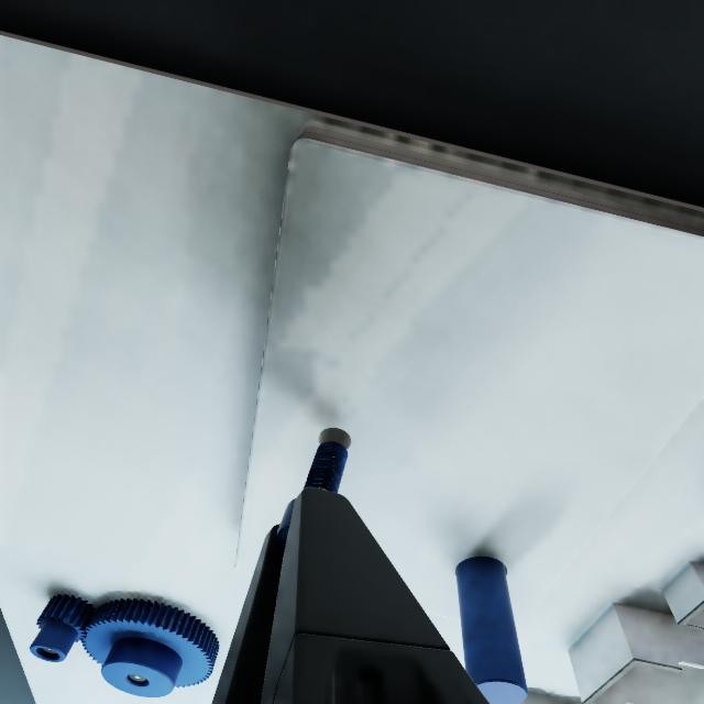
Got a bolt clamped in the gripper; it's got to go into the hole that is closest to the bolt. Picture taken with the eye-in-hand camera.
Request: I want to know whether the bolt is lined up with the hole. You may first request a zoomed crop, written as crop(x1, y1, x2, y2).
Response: crop(290, 380, 410, 500)
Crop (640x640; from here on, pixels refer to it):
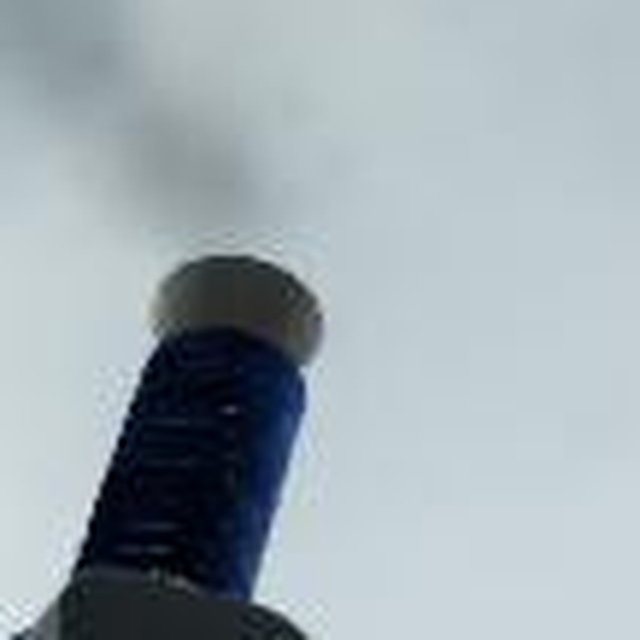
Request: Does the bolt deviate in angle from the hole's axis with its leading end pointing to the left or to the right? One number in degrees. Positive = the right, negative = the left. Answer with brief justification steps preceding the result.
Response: Leading end at (226, 383)
10 mm back along its center line: (178, 534)
If it were straight, that would be at (198, 538)
The difference has a component of 21.3 px to the left
At about 21.77 px/mm, that's 21.3 / 21.77 = 1.0 mm
Its tail end leans asin(1.0 / 10) = 6° that way, so its leading end points to the right
Final answer: 6
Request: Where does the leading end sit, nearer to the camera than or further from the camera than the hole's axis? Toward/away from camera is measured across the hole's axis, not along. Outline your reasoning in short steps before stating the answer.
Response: Leading end at (226, 383), hole at (235, 322)
Gap along the axis ≈ 6.8 mm
Pushed straight in, it lands at (242, 289)
Its miss has a component of 33.2 px nearer to the camera
Scale that way ≈ 14.12 px/mm
Offset = 33.2 / 14.12 = 2.4 mm
Final answer: nearer
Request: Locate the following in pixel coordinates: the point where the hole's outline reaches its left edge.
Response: (150, 307)
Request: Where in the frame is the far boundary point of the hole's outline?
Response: (225, 383)
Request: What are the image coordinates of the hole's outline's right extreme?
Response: (321, 336)
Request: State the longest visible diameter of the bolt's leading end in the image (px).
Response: 167
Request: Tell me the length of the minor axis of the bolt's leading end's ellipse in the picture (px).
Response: 117
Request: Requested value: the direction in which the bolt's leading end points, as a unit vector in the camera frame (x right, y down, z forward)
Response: [0.19, -0.52, 0.83]
